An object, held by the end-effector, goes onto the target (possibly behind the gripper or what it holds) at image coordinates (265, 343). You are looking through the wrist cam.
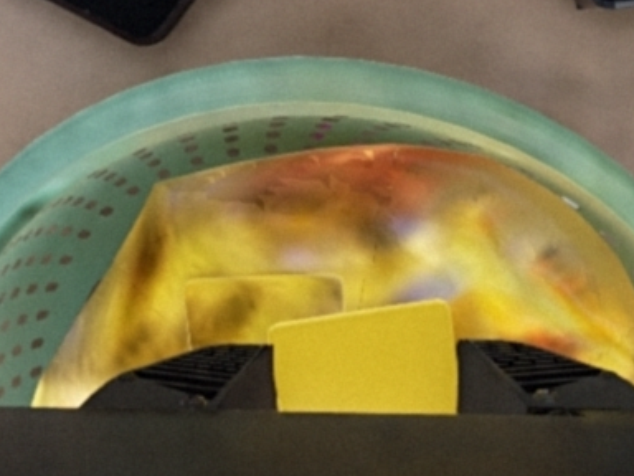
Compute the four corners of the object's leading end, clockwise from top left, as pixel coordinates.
(269, 324), (446, 297), (463, 434), (293, 459)
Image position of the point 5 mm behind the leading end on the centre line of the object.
(367, 384)
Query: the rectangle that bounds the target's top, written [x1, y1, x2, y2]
[180, 280, 346, 401]
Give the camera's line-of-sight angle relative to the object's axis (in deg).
12 deg
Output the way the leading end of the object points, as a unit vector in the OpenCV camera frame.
[0.00, -0.25, 0.97]
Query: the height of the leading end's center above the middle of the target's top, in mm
19.1 mm
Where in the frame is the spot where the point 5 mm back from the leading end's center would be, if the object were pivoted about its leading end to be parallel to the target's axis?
(367, 390)
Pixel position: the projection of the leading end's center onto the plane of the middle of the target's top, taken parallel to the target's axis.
(368, 346)
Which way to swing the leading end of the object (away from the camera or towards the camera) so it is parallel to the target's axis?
towards
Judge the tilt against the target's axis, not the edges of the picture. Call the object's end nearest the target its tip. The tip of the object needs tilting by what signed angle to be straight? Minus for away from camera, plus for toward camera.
+14°
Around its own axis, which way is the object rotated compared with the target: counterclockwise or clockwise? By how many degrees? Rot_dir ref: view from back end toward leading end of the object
counterclockwise, 7 deg
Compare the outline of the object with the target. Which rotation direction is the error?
Counterclockwise
